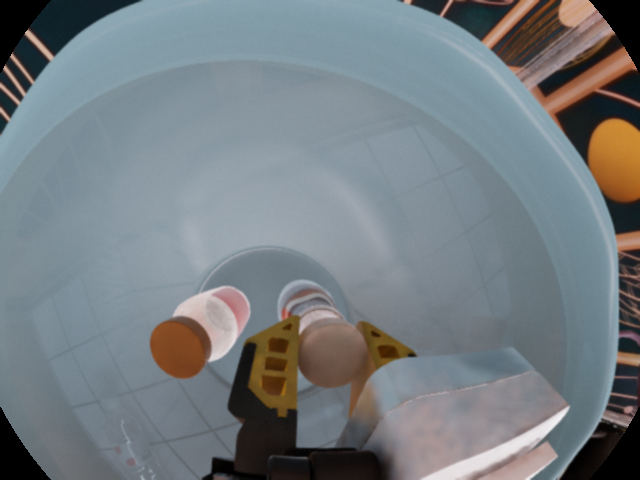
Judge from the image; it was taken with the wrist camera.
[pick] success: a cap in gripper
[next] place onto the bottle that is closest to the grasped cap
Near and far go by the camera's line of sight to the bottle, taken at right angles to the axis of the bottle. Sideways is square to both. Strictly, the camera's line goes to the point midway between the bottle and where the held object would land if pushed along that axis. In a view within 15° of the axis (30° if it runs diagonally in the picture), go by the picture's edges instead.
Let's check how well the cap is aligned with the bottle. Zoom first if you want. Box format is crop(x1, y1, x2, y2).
crop(270, 280, 390, 400)
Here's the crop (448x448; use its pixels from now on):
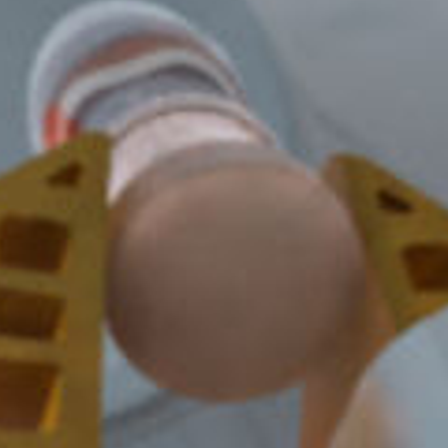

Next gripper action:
It's lined up and straight, so guide it straight on.
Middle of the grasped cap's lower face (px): (221, 258)
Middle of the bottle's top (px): (201, 225)
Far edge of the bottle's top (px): (248, 304)
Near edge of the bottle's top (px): (151, 139)
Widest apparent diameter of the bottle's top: 207 px
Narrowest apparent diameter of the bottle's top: 190 px
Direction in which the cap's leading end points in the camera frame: [-0.13, 0.09, 0.99]
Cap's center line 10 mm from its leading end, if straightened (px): (235, 281)
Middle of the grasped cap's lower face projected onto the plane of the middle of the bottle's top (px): (201, 224)
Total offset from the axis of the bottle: 0.2 mm
